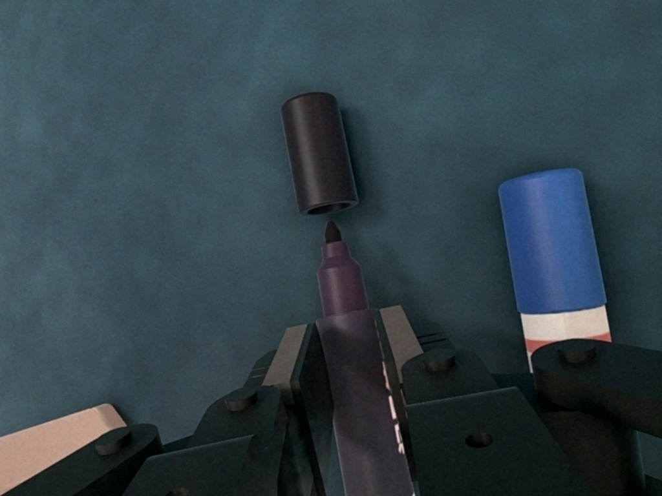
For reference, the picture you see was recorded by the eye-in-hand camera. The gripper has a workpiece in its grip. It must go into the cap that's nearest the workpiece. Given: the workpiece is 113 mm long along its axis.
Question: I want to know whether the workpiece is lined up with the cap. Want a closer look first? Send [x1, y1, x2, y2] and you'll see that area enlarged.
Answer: [250, 160, 420, 330]
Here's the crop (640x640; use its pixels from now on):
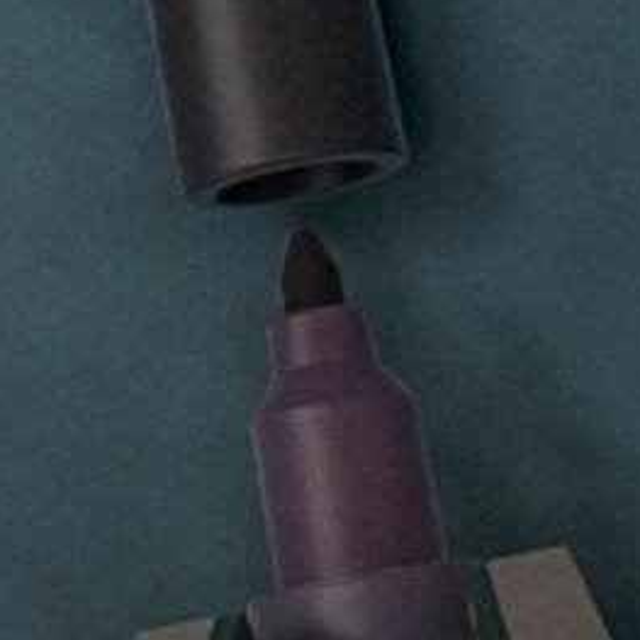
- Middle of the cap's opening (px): (295, 183)
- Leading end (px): (300, 230)
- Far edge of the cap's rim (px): (298, 197)
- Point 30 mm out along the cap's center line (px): (370, 570)
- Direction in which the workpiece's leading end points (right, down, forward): [-0.17, -0.97, 0.19]
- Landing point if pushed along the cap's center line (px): (287, 164)
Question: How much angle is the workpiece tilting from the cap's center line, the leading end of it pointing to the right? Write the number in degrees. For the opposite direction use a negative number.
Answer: 1
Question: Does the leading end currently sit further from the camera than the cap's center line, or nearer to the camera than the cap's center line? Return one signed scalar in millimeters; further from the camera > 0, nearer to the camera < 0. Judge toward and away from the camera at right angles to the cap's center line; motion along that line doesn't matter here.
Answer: -7.8
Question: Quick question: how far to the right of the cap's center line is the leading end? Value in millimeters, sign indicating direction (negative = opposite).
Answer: -0.3
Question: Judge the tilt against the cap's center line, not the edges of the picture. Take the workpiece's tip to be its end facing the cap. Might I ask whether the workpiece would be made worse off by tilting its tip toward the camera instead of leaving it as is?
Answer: No
